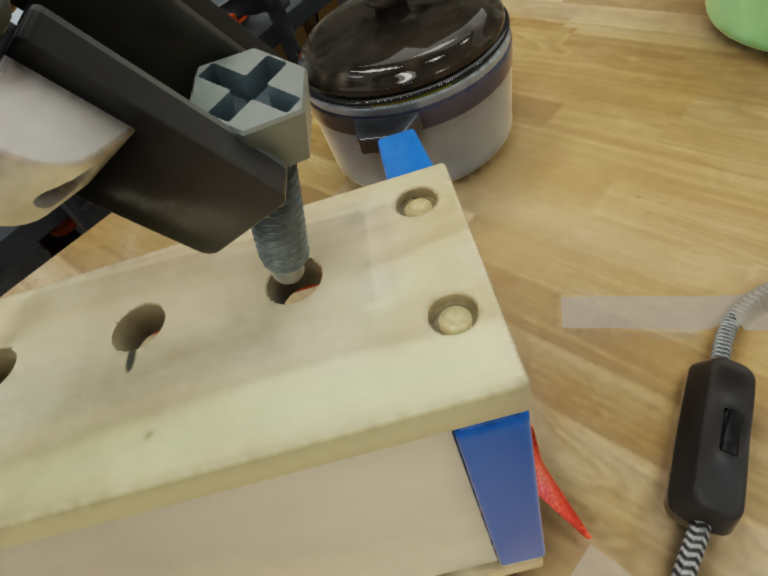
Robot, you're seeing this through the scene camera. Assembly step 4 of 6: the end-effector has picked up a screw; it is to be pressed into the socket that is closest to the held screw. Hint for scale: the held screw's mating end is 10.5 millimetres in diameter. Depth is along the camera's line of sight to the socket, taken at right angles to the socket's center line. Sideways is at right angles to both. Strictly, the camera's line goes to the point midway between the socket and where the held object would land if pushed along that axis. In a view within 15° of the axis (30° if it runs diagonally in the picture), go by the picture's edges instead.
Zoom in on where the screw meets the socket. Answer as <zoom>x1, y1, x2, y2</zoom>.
<zoom>170, 130, 360, 320</zoom>
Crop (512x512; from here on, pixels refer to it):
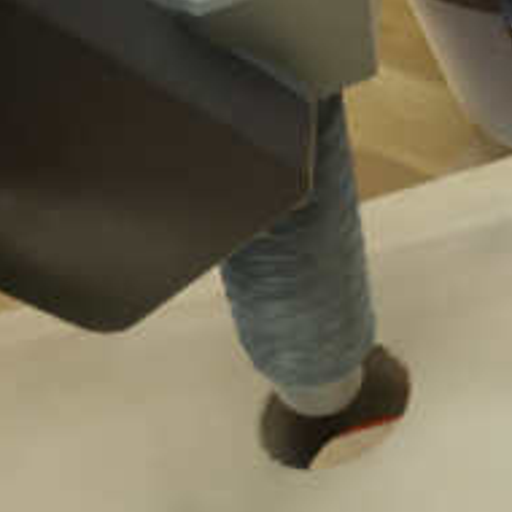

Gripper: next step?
Swing the screw's upper end 10° left and 16° farther from the camera, pivoting on its leading end. Then slide it straight in.
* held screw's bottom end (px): [319, 381]
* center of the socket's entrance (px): [333, 404]
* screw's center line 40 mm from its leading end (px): [245, 37]
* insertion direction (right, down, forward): [0.25, 0.63, 0.74]
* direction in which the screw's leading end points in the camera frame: [-0.03, 0.52, 0.86]
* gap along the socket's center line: 3.6 mm
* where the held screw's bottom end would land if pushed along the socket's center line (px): [334, 408]
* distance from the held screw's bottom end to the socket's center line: 0.5 mm
